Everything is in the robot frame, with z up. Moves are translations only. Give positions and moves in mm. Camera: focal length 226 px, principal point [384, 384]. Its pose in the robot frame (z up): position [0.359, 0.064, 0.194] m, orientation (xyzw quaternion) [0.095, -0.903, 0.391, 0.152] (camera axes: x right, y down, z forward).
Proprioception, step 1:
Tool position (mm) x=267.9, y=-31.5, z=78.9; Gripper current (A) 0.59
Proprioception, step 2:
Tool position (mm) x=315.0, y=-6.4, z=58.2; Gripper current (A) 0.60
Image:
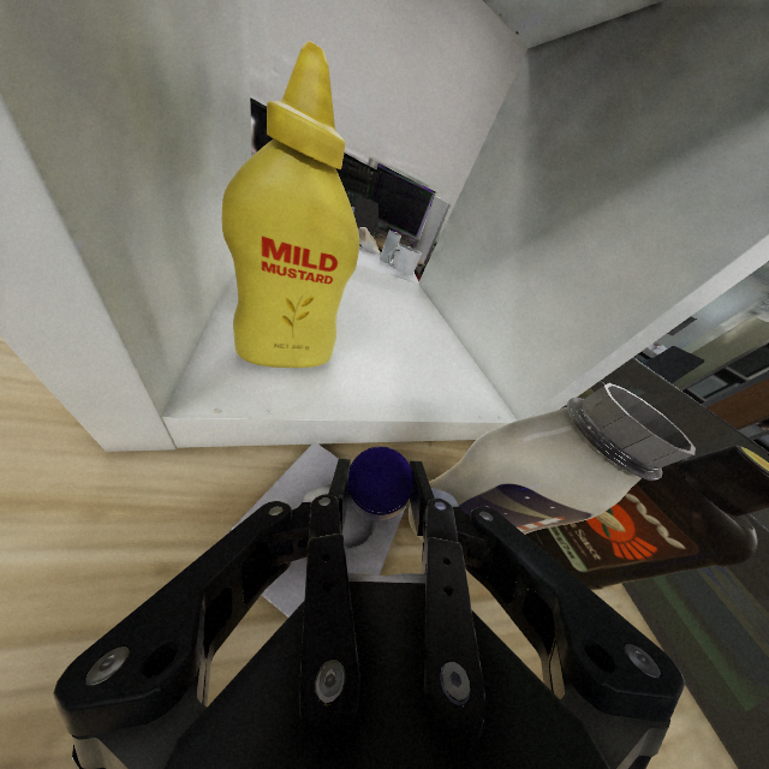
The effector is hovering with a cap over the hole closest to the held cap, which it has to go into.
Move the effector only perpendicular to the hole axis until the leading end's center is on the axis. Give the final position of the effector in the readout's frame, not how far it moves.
x=322.6, y=0.5, z=58.2
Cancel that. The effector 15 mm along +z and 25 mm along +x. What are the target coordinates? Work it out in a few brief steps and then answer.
Now at x=315.0, y=-6.4, z=58.2
Move by x=25.0, y=0.0, z=15.0
x: 315.0 + 25.0 = 340.0
y: -6.4 + 0.0 = -6.4
z: 58.2 + 15.0 = 73.2
So: x=340.0, y=-6.4, z=73.2
